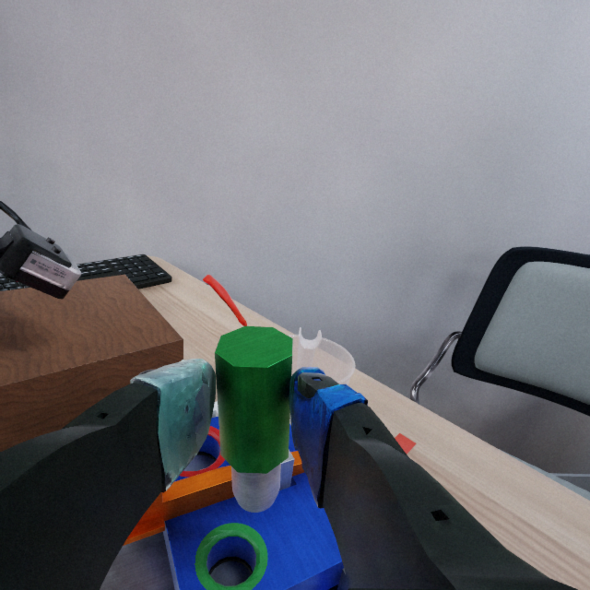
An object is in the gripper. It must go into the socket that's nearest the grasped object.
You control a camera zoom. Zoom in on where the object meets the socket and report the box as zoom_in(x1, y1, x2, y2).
zoom_in(50, 280, 360, 590)
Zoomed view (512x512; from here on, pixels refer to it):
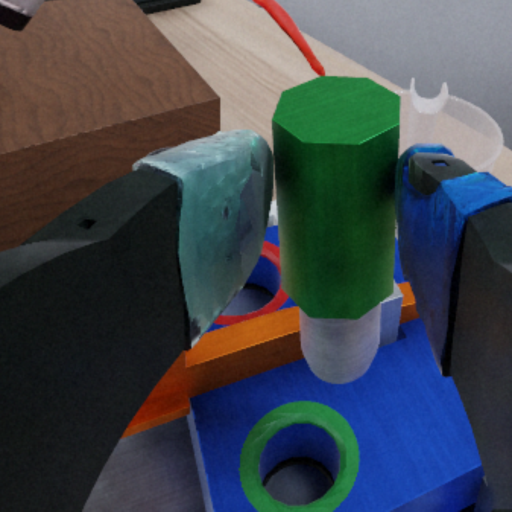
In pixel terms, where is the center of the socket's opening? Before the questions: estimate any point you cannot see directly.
(300, 457)
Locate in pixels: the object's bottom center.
(340, 354)
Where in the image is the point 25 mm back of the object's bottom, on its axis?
(339, 268)
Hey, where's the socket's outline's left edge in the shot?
(256, 456)
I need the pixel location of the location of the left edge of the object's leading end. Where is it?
(306, 354)
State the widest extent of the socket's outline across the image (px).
93
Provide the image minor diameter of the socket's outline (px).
85
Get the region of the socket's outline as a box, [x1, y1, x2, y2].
[255, 415, 343, 505]
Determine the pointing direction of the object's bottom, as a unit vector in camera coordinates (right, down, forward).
[-0.04, 0.91, 0.42]
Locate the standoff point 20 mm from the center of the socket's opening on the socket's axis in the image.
(304, 399)
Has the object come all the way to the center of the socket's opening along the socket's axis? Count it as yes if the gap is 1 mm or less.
no
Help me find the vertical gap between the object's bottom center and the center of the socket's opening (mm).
27.3
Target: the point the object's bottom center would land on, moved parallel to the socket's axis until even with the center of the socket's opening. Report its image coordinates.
(332, 434)
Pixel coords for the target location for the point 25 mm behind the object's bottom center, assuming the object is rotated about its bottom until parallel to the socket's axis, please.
(349, 268)
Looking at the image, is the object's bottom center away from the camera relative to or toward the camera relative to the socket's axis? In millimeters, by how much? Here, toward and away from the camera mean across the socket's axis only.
5.6 mm away
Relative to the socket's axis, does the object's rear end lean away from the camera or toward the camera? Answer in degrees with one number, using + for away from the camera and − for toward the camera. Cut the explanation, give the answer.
0
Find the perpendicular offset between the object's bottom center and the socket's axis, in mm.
8.9
